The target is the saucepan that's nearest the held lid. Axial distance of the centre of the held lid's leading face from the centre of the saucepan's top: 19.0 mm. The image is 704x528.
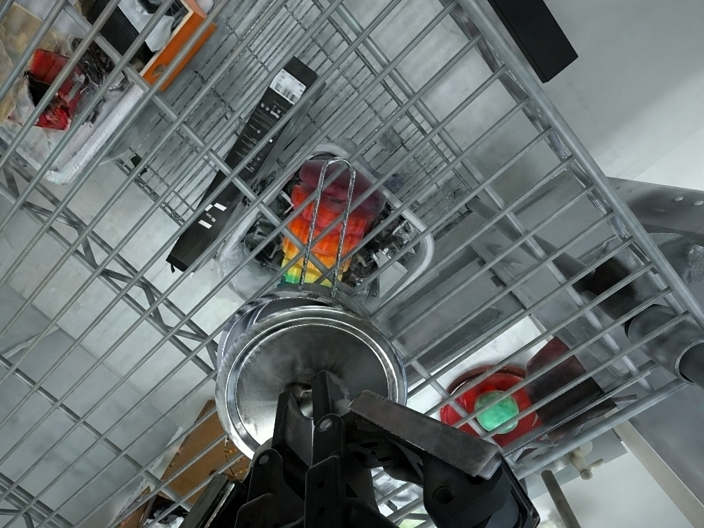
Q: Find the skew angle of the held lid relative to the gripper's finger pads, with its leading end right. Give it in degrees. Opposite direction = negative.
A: 0

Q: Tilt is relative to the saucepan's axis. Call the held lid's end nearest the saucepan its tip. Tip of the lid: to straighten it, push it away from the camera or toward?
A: Toward

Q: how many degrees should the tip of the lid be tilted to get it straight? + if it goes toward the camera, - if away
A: +8°

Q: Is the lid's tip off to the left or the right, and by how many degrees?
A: The left, 6°
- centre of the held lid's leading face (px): (313, 395)
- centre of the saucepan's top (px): (300, 371)
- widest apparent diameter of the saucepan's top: 172 px
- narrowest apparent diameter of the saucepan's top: 146 px
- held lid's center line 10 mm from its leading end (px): (312, 406)
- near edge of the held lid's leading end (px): (338, 308)
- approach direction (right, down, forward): [0.07, -0.31, 0.95]
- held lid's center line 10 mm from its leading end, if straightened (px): (309, 408)
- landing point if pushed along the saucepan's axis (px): (318, 373)
